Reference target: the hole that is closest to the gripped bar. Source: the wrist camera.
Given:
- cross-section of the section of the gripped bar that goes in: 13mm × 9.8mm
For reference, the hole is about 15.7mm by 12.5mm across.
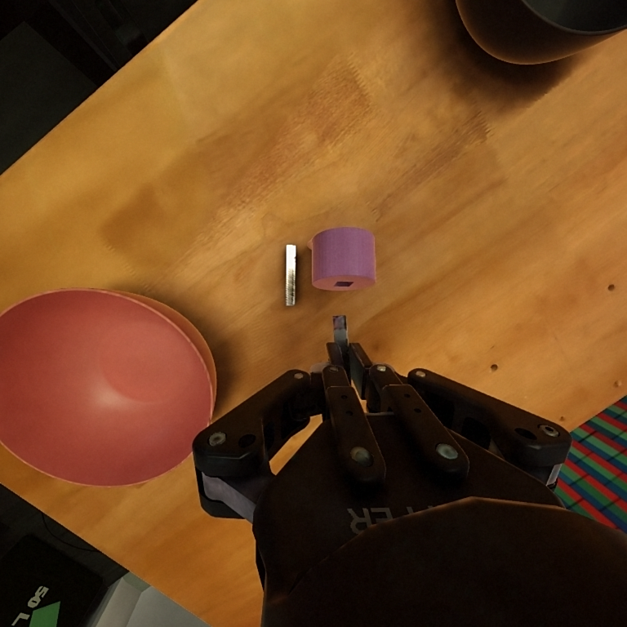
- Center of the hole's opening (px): (343, 284)
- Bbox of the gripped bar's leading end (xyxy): [332, 314, 346, 320]
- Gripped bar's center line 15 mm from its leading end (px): (340, 337)
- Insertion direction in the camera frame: [0.00, -0.99, 0.11]
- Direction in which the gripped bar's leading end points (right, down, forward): [-0.02, -0.96, 0.27]
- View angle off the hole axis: 77 deg
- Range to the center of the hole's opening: 18.1 cm
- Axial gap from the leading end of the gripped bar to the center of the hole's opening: 24.5 mm
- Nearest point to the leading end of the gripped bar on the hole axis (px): (344, 317)
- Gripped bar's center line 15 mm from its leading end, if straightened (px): (340, 338)
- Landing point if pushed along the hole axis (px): (339, 285)
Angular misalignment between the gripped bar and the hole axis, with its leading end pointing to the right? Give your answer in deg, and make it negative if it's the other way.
-2
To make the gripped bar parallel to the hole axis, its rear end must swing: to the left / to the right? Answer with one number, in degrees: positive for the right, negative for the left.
-2
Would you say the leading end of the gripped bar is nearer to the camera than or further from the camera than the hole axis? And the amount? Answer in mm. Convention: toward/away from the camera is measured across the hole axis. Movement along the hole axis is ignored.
Can't tell exactly from this view: somewhere between 2.0 mm nearer and 12.0 mm further. A closer look or another angle would help.
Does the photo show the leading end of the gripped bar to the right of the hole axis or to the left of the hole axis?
Left
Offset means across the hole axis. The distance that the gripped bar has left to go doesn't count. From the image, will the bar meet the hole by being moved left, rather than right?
No
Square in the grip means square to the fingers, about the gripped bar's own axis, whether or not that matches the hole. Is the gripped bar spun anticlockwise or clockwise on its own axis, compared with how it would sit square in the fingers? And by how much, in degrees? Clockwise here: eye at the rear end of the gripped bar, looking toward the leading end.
14 deg anticlockwise
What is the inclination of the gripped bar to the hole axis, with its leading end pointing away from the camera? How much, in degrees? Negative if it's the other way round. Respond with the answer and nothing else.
9
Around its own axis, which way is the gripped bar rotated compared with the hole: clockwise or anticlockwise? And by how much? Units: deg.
17 deg anticlockwise
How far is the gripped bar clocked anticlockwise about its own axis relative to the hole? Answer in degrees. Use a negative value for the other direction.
17
